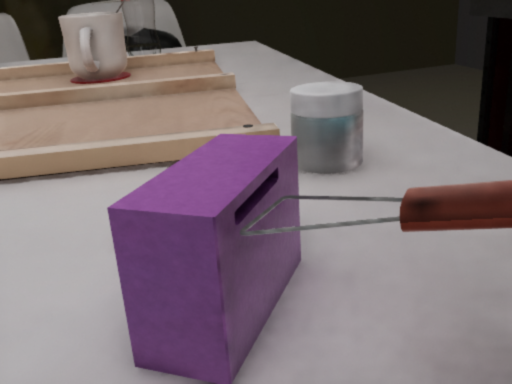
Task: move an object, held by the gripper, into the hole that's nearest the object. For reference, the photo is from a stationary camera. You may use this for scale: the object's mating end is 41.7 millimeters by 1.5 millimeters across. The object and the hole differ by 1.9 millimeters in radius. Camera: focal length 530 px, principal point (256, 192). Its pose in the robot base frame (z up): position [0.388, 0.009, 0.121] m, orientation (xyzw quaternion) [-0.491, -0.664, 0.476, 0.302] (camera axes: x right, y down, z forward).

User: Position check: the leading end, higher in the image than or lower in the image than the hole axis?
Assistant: lower

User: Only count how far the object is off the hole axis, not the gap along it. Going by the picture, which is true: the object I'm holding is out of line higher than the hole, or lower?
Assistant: lower

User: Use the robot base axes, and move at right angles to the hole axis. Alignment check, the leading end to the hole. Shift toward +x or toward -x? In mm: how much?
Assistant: -x, 4.8 mm

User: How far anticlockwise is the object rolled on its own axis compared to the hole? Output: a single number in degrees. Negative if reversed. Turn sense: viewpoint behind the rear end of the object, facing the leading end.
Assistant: -5

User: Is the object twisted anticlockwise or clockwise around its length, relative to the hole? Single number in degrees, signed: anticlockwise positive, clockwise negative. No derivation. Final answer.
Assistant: -5

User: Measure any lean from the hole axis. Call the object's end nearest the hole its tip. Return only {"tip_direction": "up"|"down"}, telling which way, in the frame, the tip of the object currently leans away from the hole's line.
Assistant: {"tip_direction": "down"}

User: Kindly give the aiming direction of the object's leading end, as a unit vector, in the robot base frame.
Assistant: [-0.04, -0.99, -0.16]

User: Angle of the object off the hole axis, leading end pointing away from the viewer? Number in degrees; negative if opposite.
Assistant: 6

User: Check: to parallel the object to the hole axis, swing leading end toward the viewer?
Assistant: yes

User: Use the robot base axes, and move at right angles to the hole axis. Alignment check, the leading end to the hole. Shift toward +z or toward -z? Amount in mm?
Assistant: +z, 5.2 mm

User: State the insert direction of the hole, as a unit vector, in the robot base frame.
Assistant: [0.00, -1.00, 0.00]

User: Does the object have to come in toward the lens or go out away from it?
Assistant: out

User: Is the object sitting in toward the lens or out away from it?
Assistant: in
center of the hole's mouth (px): (258, 194)
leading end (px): (261, 213)
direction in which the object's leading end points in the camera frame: [-0.90, 0.07, 0.42]
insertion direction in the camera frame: [-0.94, -0.07, 0.34]
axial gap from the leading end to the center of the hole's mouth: 2.4 mm
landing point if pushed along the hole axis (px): (255, 213)
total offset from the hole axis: 7.1 mm
